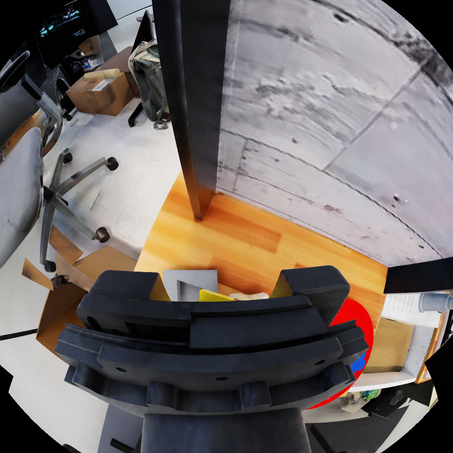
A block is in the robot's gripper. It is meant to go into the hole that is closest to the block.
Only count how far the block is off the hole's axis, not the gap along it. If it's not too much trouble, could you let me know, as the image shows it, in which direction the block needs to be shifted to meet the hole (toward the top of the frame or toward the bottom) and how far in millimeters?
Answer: Toward the top of the frame, 4.6 mm
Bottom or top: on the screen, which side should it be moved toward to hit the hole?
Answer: top
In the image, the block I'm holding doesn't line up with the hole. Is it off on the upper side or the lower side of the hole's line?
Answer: lower
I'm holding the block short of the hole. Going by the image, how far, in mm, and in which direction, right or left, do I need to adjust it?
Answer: 28.9 mm, left
